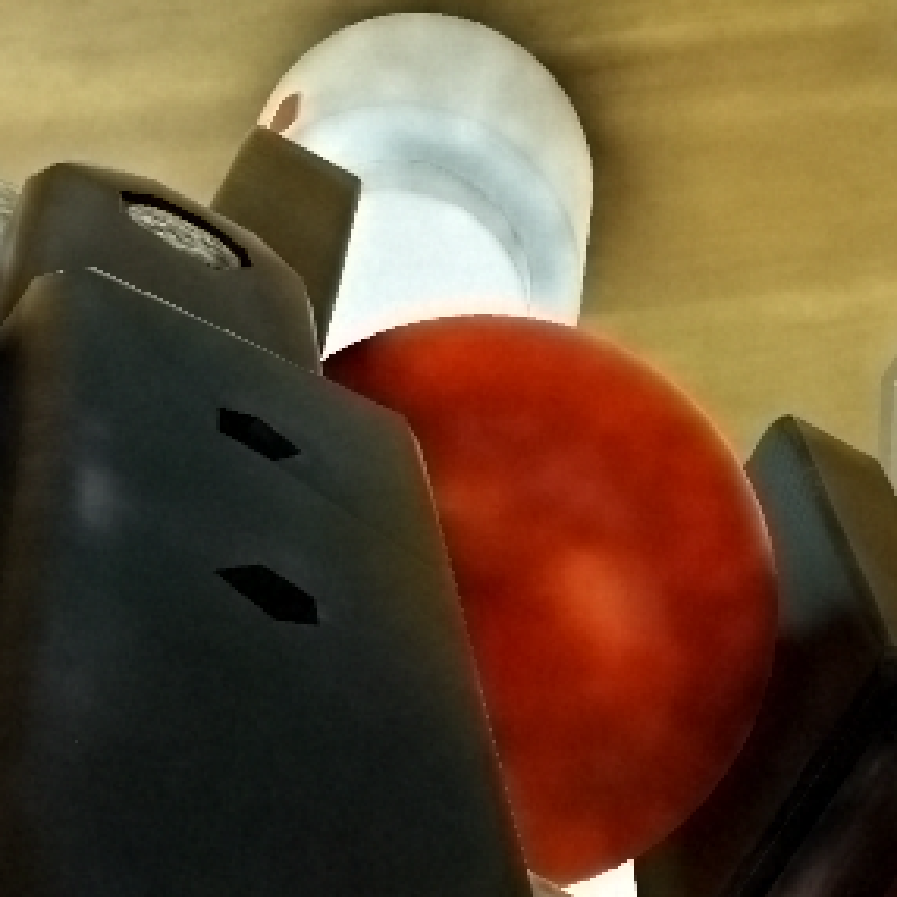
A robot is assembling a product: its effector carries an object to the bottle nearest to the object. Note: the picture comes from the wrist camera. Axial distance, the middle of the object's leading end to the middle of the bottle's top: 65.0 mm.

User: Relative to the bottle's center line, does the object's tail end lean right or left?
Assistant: Right
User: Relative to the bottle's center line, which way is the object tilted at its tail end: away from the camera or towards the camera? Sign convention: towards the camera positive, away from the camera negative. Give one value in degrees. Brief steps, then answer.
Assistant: If it were straight, the object would be seen about 23° from end-on
It's seen about 18° from end-on
Its tail end leans 23 - 18 = 5° towards the camera, so its leading end points away from the camera
So: 5
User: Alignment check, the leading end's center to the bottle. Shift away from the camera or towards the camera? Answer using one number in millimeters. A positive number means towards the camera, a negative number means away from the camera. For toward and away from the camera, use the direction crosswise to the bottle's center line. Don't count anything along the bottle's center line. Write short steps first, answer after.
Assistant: Leading end at (481, 594), bottle at (392, 324)
Gap along the axis ≈ 65.0 mm
Pushed straight on, it lands at (498, 269)
Its miss has a component of 69.1 px towards the camera
Scale that way ≈ 12.2 px/mm
Offset = 69.1 / 12.2 = 5.7 mm
So: -5.7
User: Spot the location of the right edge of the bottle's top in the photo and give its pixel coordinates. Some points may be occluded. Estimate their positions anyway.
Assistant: (530, 343)
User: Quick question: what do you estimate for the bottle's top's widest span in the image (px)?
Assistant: 280 px
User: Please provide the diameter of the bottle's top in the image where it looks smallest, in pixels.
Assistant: 263 px
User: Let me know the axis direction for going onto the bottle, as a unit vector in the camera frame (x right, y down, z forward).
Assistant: [-0.01, -0.38, 0.93]
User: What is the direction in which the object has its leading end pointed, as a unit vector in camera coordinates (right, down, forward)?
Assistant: [-0.07, -0.30, 0.95]
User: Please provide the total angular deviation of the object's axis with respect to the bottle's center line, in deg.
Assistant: 6 deg
